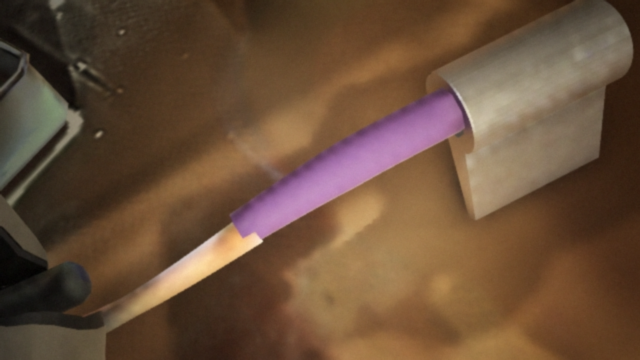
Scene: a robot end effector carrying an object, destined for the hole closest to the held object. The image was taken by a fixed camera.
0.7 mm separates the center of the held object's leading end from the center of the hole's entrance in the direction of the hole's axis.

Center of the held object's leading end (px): [451, 109]
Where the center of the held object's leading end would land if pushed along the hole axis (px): [453, 108]

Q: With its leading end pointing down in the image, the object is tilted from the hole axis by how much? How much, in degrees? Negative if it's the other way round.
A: -0.6

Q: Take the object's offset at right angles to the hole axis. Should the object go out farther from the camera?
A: Yes
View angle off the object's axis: 70.9°
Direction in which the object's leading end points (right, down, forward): [0.89, -0.46, 0.03]
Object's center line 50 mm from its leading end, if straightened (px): [280, 195]

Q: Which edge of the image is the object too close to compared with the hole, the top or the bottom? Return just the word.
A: top

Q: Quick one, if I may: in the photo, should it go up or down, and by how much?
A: Down, 0.8 mm
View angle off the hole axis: 71.1°
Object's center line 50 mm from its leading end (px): [281, 197]
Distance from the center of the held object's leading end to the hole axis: 5.5 mm
